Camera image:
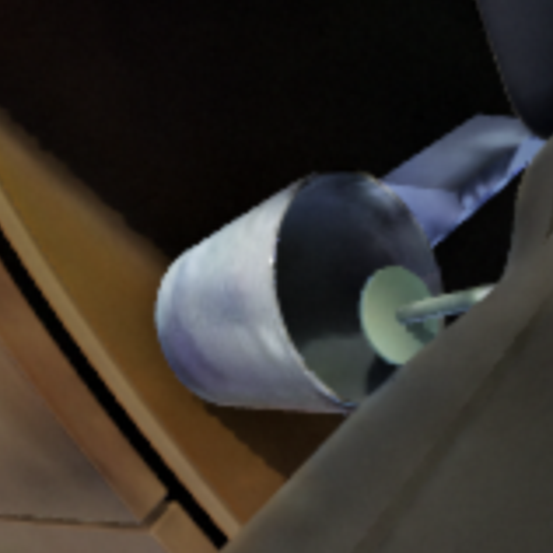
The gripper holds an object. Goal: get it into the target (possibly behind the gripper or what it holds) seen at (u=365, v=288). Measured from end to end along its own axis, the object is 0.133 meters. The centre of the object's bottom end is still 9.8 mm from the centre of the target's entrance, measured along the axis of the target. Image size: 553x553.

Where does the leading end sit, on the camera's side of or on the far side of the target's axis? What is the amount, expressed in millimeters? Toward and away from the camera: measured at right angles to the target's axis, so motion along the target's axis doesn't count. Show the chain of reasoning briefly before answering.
Leading end at (397,316), target at (365,288)
Gap along the axis ≈ 9.8 mm
Pushed straight in, it lands at (370,322)
Its miss has a component of 3.8 px towards the camera
Scale that way ≈ 2.51 px/mm
Offset = 3.8 / 2.51 = 1.5 mm
So: Camera's side, 1.5 mm

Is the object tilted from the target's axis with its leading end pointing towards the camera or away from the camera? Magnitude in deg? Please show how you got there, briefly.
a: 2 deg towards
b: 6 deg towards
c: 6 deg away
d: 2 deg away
If it were straight, the object would be seen about 48° from end-on
It's seen about 42° from end-on
Its back end leans 48 - 42 = 6° towards the camera, so its leading end points away from the camera
So: c

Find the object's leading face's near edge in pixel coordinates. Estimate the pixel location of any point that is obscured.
(360,326)

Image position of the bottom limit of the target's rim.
(396,402)

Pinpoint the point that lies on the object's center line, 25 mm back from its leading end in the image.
(464,301)

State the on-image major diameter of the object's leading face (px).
99 px

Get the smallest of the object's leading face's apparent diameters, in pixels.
72 px

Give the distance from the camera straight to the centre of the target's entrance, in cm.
25.0 cm

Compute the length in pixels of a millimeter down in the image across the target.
3.7

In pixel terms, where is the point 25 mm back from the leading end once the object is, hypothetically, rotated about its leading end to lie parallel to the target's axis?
(470,298)
